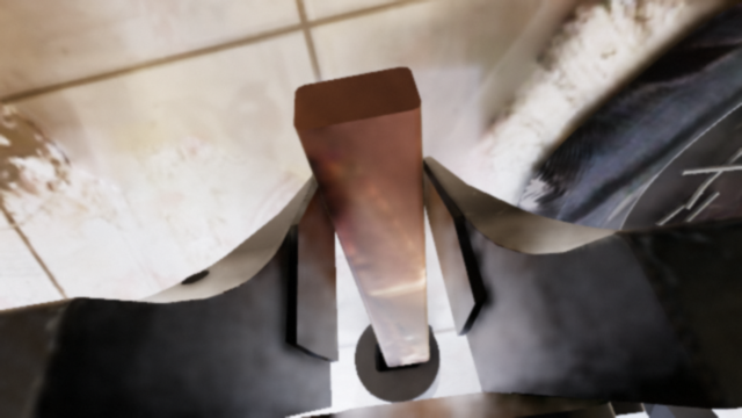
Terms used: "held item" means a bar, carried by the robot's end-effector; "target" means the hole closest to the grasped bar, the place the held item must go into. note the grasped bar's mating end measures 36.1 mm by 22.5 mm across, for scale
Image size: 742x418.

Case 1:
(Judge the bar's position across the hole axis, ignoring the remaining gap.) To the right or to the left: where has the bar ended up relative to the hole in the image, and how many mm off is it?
To the right, 9.0 mm
